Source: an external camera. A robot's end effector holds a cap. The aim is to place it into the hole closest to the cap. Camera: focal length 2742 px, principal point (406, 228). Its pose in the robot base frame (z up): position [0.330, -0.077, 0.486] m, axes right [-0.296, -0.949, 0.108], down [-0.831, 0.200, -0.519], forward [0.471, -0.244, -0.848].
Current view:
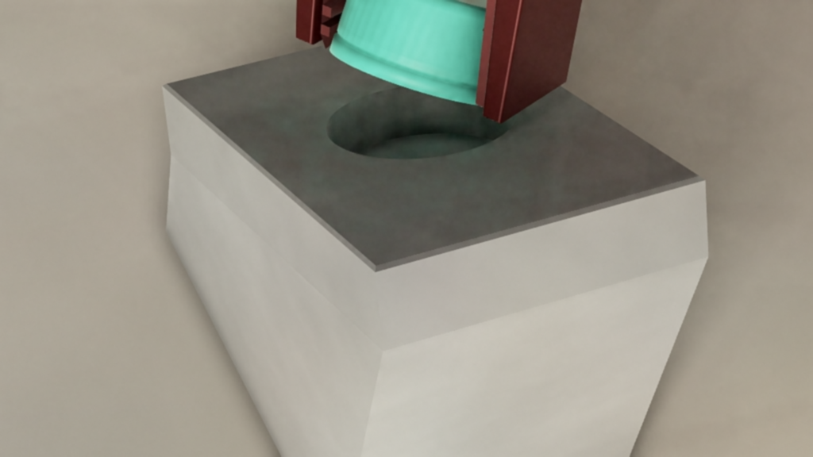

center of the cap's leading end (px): (416, 75)
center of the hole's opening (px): (421, 120)
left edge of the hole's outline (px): (325, 128)
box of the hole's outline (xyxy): [326, 84, 516, 158]
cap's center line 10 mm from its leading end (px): (432, 24)
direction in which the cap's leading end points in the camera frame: [-0.30, 0.93, 0.20]
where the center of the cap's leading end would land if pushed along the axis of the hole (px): (420, 121)
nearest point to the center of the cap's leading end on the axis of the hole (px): (417, 74)

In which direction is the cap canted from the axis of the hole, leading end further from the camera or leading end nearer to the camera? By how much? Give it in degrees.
nearer, 12.2°

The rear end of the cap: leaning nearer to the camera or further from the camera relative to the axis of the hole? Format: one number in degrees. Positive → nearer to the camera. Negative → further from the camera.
-12.2

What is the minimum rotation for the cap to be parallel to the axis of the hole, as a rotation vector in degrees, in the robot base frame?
[-20, -5, 14]

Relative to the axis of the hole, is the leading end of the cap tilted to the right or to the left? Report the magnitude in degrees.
left, 22.3°

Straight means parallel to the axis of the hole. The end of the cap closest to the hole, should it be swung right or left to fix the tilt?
It should be swung right.

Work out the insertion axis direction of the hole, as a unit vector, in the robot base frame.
[-0.58, 0.00, -0.82]
